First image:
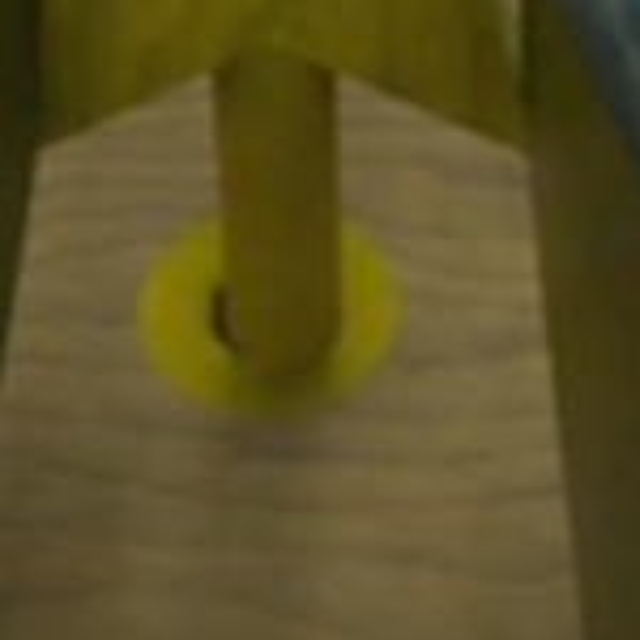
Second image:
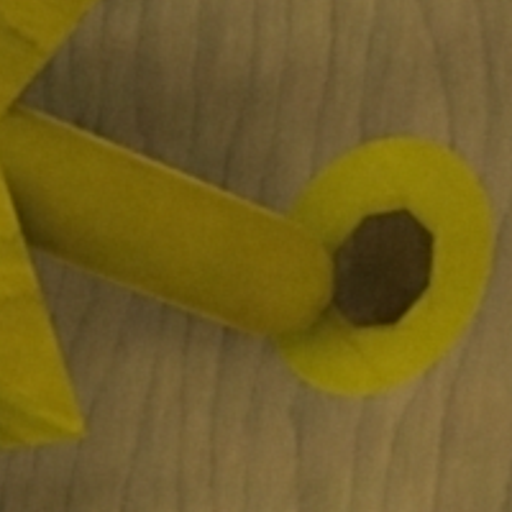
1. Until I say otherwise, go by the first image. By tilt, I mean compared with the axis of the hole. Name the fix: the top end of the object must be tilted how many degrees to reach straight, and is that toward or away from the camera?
4 degrees away from the camera

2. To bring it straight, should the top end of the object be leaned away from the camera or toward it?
Lean it 4 degrees away from the camera.

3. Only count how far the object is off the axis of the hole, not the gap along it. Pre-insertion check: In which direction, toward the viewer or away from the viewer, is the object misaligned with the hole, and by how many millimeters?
Toward the viewer, 6.1 mm

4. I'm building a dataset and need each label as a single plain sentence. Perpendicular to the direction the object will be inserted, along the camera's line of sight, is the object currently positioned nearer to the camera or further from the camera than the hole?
It is positioned nearer to the camera.

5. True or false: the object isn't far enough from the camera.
True

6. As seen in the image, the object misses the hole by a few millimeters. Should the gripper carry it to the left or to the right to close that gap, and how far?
To the left, 1.6 mm

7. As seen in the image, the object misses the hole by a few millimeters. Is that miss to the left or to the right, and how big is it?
To the right, 1.6 mm

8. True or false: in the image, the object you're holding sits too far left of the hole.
False
